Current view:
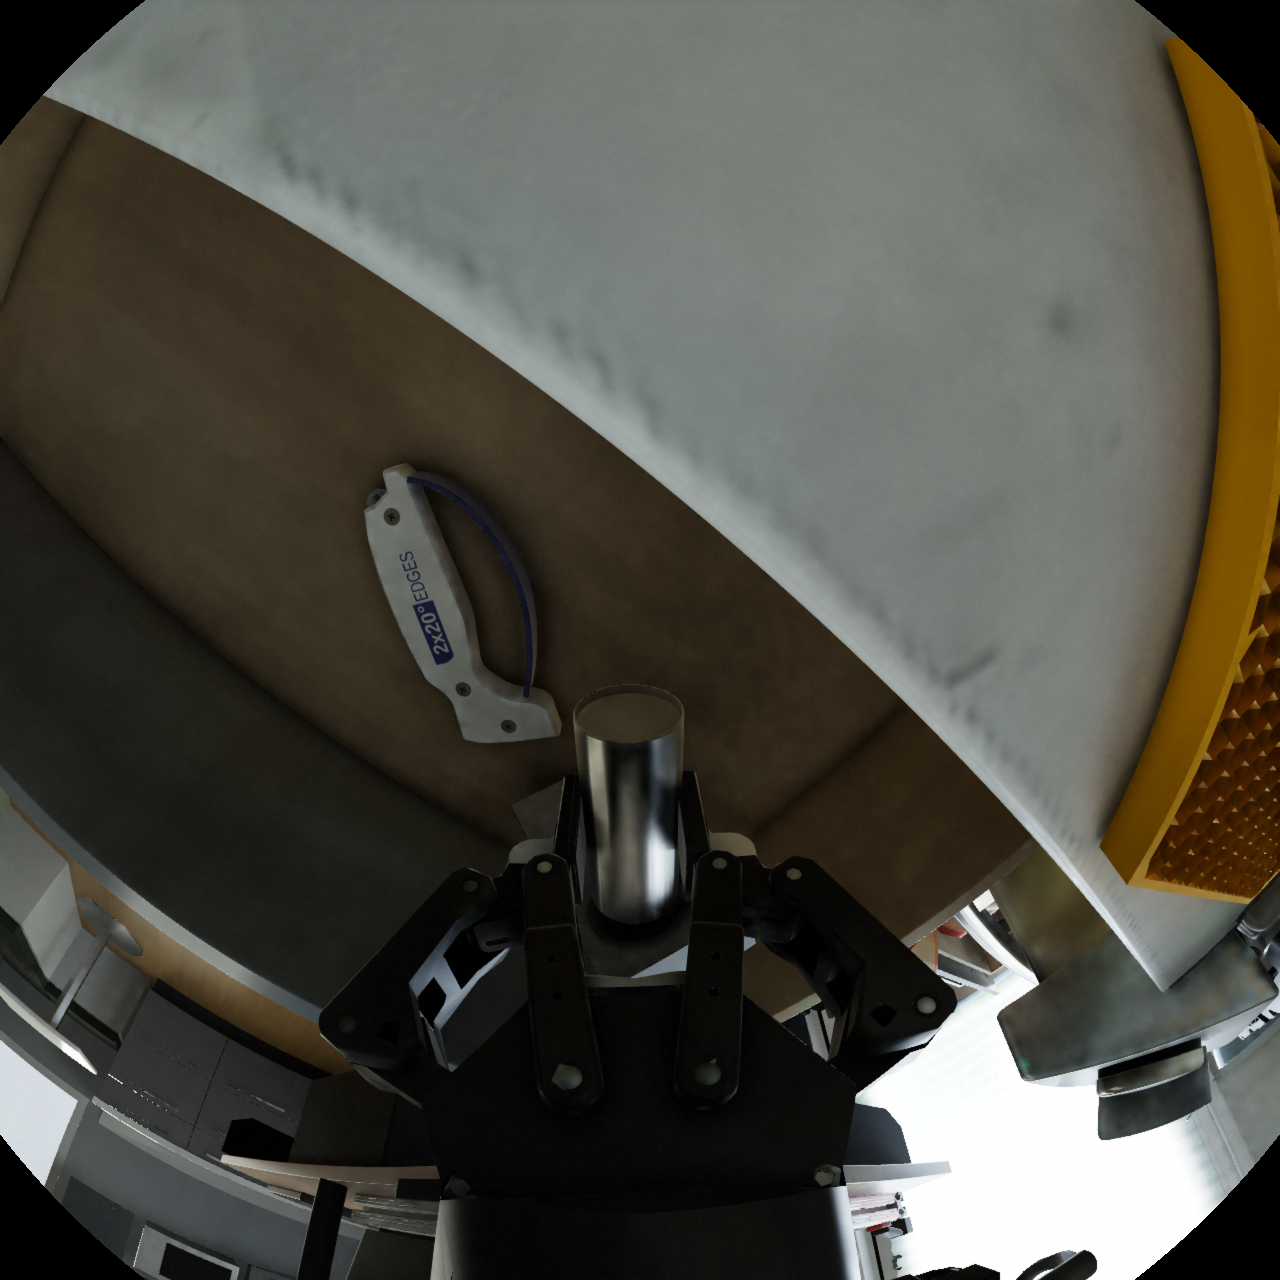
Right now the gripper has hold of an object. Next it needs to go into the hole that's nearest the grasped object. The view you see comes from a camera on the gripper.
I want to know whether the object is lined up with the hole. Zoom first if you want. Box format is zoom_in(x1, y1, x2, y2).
zoom_in(380, 630, 760, 1010)
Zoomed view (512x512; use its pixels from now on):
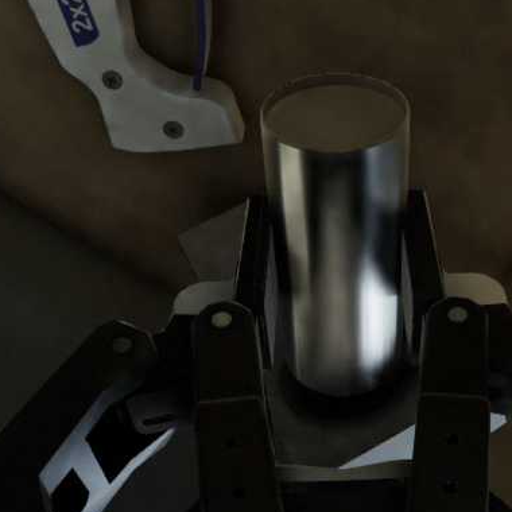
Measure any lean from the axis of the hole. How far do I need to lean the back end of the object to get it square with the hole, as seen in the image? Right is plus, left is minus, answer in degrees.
-14°
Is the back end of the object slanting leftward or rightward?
It slants rightward.
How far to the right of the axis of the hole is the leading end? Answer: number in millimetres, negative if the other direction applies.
1
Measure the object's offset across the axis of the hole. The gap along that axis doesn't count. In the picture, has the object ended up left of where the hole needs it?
No
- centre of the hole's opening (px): [347, 367]
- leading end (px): [343, 351]
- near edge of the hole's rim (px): [368, 413]
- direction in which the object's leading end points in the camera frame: [0.02, 0.91, 0.42]
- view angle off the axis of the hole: 39 deg
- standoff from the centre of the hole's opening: 5 mm
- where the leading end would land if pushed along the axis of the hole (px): [348, 361]
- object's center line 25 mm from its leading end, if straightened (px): [316, 291]
